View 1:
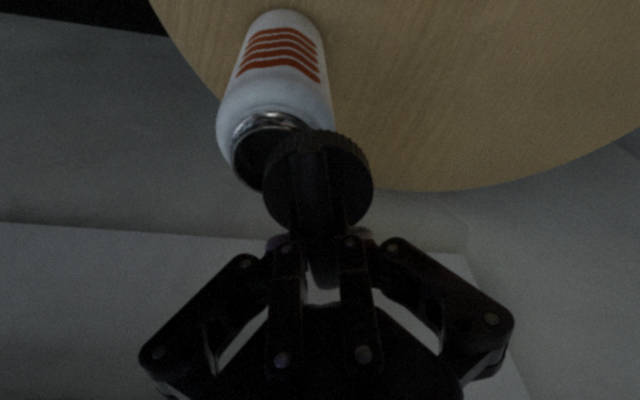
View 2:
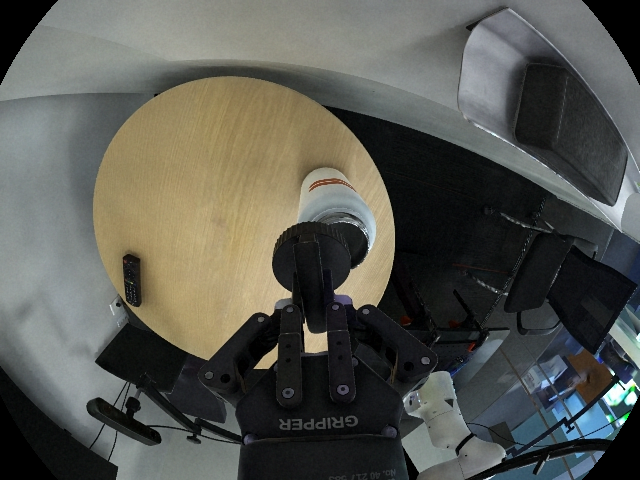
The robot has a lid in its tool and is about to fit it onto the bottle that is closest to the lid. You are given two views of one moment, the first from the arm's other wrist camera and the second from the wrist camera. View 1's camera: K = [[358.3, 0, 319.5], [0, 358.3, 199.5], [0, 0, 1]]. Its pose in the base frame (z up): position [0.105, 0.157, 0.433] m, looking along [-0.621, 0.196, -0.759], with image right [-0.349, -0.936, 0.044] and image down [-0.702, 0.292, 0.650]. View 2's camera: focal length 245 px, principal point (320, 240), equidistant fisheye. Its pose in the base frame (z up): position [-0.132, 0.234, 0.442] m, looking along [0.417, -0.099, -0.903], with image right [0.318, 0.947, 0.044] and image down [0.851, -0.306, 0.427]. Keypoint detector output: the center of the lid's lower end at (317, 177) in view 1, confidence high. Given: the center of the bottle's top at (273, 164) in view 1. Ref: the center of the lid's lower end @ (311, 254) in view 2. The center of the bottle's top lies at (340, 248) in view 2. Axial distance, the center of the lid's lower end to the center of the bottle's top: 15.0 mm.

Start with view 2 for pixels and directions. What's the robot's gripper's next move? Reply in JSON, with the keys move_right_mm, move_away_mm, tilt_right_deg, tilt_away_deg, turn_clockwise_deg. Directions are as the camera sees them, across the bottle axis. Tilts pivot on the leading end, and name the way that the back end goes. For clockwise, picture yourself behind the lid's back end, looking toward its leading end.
{"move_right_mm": 28.6, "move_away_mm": 6.0, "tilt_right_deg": 0, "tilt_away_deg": -6, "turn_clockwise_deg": 0}
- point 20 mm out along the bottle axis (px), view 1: (272, 182)
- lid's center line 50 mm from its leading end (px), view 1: (319, 225)
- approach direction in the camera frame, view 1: [-0.04, -0.65, 0.76]
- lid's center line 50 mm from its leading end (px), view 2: (312, 291)
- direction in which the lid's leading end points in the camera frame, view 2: [-0.06, -0.52, 0.86]
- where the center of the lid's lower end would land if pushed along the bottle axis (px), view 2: (311, 247)
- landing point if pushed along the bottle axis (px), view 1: (316, 164)
